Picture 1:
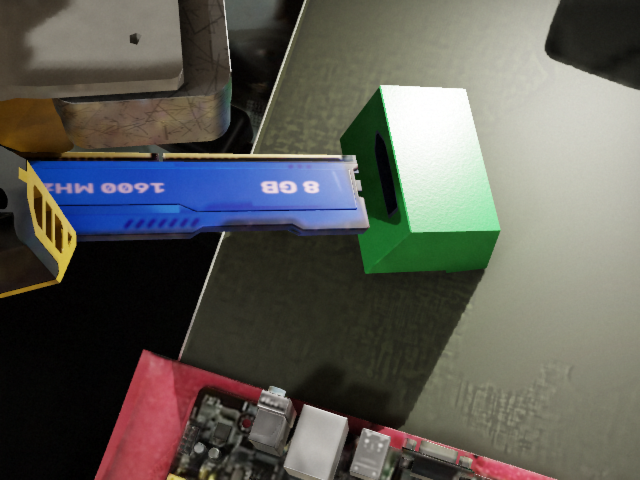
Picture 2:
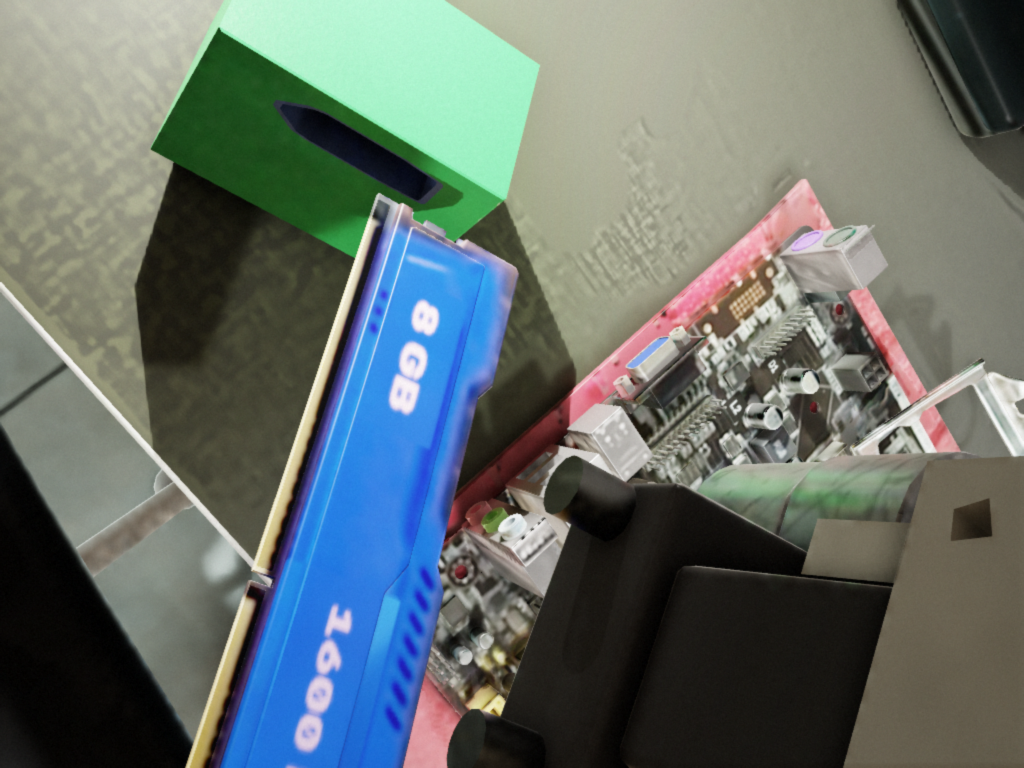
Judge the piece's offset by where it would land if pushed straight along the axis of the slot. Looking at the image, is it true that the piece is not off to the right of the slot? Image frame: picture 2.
No

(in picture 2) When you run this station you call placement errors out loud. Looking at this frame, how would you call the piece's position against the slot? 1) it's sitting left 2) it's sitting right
2

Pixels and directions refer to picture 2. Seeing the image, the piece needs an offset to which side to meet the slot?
The left

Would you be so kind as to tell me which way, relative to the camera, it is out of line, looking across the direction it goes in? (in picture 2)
Toward the camera

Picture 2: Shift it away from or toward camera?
Away
